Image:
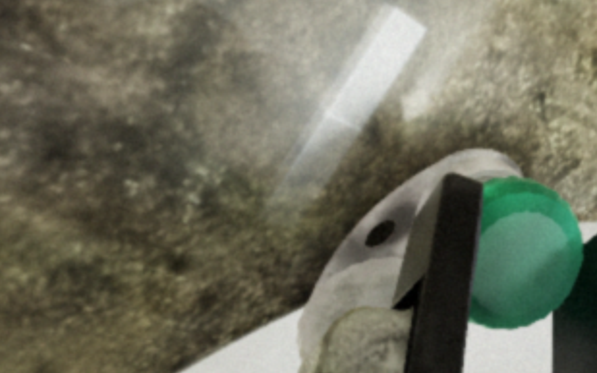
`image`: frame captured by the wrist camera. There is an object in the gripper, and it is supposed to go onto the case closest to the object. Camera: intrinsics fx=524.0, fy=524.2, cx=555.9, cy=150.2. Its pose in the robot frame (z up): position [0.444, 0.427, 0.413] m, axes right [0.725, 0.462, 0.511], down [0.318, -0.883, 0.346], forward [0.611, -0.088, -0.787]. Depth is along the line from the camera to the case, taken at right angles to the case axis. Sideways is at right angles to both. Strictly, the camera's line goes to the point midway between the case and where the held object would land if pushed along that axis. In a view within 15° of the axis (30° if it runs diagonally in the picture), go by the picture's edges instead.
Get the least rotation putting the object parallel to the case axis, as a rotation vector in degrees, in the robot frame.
[7, 12, 0]
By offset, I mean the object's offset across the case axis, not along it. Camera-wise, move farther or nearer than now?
Nearer
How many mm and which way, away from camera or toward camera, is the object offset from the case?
3.0 mm away from the camera.
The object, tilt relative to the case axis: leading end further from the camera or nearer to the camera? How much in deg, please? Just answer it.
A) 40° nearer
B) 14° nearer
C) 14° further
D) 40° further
C
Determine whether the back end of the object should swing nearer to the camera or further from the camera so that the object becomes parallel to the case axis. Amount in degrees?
14° further
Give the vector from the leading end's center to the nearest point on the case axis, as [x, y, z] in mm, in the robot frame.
[-2.7, 1.3, 0.0]
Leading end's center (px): [505, 247]
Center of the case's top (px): [485, 224]
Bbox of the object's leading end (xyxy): [430, 175, 571, 317]
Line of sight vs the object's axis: 27°
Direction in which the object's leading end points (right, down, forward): [-0.40, -0.16, 0.90]
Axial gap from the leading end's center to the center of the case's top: 6.8 mm
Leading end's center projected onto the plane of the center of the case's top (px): [492, 232]
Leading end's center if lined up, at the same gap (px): [498, 239]
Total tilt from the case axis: 14°
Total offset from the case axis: 3.0 mm
